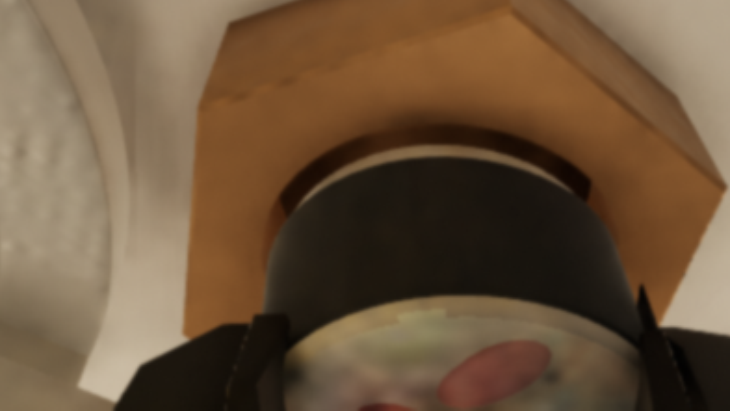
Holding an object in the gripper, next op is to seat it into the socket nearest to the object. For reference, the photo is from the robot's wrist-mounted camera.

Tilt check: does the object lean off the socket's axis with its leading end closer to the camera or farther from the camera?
Closer

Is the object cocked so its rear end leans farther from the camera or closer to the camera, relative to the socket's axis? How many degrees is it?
Farther, 4 deg

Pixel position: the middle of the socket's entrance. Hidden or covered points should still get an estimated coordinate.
(439, 269)

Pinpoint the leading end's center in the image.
(437, 255)

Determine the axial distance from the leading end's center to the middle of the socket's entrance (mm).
1.6 mm

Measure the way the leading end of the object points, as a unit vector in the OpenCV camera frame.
[-0.02, -0.60, 0.80]

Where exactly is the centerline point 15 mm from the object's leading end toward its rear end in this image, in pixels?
(446, 373)

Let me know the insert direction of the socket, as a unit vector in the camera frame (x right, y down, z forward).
[-0.01, -0.55, 0.84]

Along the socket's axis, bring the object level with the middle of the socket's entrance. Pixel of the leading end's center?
(436, 245)

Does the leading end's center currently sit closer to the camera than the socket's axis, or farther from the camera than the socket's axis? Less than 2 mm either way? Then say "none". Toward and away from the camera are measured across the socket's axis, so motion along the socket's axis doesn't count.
Closer

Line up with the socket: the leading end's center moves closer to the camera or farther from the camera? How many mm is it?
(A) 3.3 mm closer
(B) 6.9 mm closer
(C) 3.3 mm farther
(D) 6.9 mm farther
C
